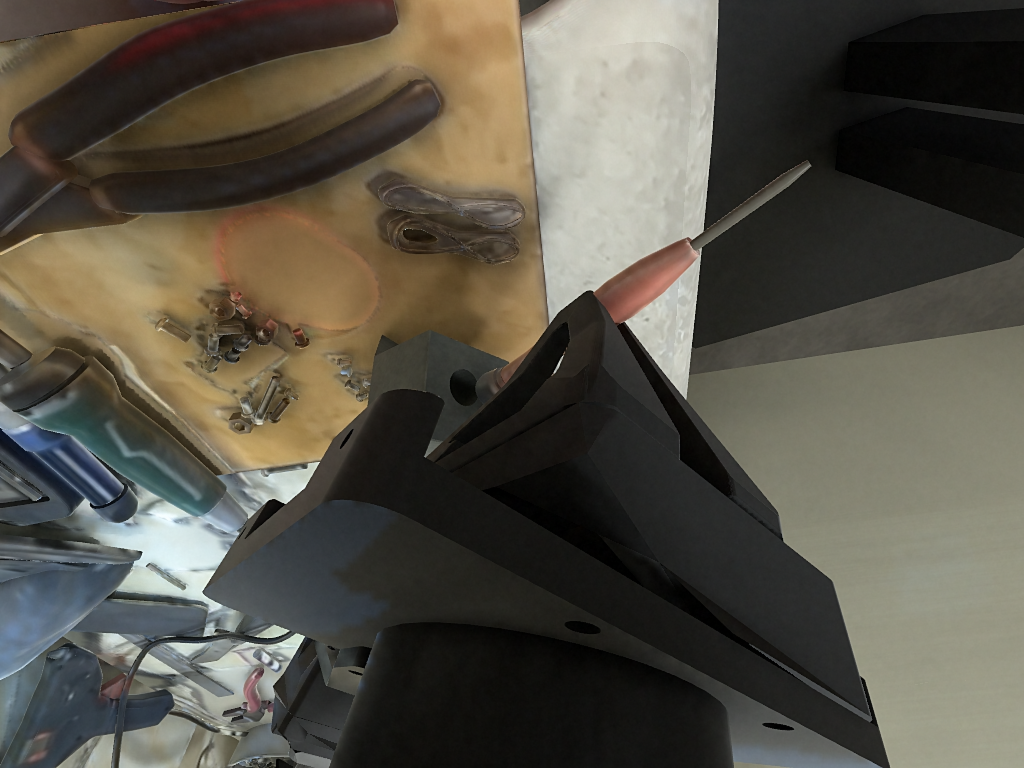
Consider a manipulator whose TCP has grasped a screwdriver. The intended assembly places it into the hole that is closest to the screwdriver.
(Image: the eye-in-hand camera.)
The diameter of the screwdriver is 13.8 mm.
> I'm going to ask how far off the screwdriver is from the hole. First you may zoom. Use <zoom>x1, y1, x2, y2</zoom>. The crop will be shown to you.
<zoom>440, 350, 540, 450</zoom>
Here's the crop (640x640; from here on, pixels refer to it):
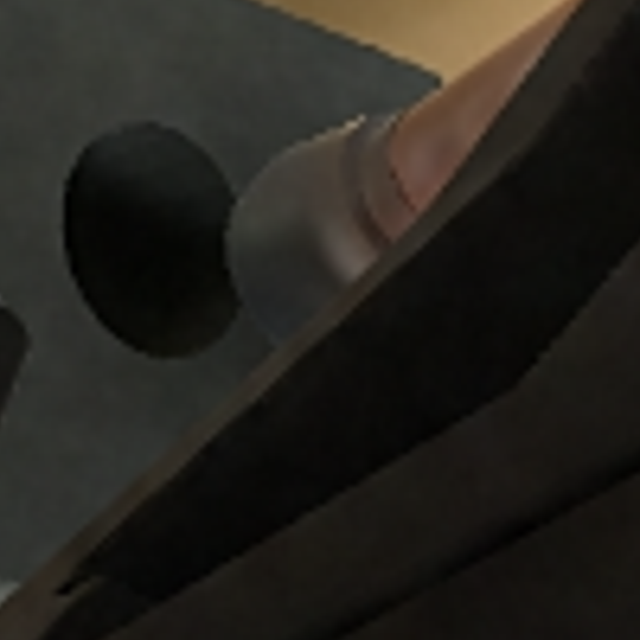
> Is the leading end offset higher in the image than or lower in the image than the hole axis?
lower
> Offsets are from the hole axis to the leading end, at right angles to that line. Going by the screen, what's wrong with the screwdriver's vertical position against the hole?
It's low
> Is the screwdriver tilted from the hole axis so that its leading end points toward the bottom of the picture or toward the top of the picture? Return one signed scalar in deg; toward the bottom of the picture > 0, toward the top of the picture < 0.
14
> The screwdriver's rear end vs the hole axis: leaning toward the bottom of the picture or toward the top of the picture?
up
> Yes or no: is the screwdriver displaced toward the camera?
No
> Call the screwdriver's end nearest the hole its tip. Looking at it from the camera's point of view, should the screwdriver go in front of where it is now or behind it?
front
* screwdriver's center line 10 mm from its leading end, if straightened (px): (412, 253)
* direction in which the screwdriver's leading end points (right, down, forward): [-0.61, 0.43, 0.67]
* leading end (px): (296, 285)
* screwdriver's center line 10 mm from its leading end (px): (394, 215)
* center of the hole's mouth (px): (157, 239)
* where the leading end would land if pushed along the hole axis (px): (256, 297)
